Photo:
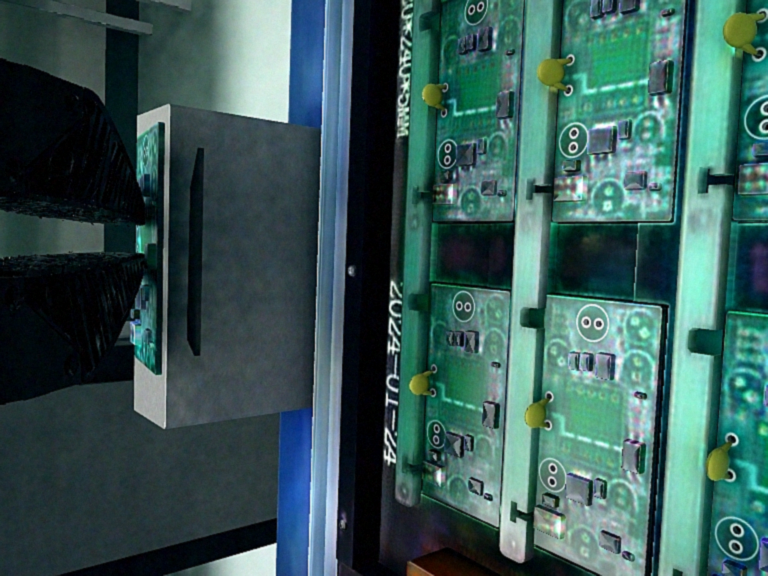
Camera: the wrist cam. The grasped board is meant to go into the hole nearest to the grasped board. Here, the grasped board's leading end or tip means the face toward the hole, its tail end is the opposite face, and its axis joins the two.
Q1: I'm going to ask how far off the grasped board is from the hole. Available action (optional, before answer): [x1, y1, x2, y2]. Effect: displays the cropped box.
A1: [0, 60, 420, 480]
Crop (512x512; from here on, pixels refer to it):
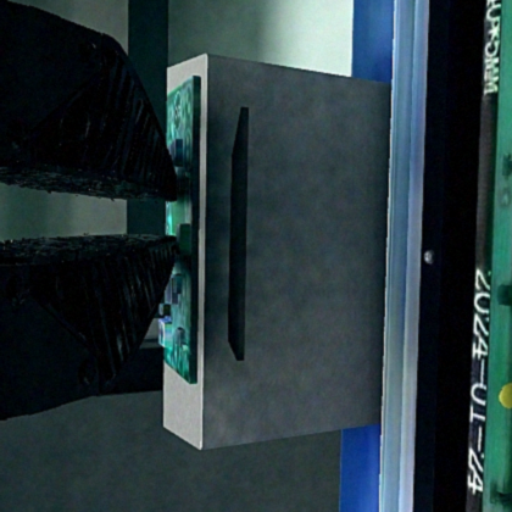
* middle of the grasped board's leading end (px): (165, 229)
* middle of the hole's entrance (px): (238, 235)
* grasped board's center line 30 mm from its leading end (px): (189, 231)
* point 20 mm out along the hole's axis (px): (270, 237)
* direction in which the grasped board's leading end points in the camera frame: [-0.50, -0.07, 0.86]
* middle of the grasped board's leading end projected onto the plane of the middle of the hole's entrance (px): (162, 229)
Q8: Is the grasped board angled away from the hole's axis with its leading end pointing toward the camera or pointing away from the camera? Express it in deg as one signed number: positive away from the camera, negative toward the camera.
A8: 9
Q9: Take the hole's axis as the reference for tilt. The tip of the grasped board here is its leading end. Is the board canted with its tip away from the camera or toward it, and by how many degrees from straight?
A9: Tip away from the camera, 9°
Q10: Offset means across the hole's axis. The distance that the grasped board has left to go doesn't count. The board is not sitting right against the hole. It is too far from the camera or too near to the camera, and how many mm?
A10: Too near to the camera, by 20 mm.
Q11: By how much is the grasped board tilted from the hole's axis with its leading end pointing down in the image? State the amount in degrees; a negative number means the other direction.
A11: 0
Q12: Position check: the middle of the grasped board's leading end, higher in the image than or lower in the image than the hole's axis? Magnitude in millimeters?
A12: 0 mm
